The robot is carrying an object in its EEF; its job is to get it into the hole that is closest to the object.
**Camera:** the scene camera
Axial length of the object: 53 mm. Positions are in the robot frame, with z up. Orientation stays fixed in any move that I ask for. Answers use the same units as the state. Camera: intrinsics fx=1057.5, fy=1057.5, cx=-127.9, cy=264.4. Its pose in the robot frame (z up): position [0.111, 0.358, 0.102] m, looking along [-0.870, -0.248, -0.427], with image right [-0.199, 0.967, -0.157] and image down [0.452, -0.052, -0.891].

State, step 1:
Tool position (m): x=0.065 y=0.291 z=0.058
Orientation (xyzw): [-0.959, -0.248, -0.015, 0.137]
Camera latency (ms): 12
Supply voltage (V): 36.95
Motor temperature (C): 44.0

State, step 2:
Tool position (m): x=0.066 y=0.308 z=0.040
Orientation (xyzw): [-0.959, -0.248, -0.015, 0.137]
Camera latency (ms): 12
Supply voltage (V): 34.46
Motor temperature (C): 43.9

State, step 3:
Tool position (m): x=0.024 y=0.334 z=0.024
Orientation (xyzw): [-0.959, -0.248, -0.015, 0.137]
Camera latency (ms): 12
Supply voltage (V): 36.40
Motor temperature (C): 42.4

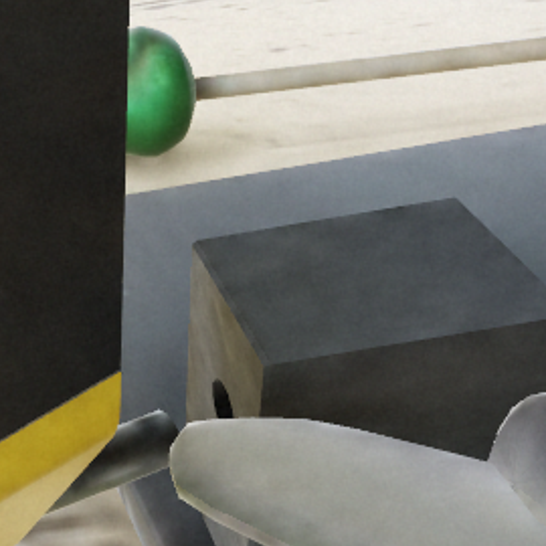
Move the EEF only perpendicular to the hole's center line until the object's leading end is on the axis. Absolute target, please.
x=0.024 y=0.334 z=0.027

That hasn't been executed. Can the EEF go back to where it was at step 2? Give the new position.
x=0.066 y=0.308 z=0.040

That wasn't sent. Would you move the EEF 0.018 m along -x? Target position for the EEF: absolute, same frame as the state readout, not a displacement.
x=0.006 y=0.334 z=0.024
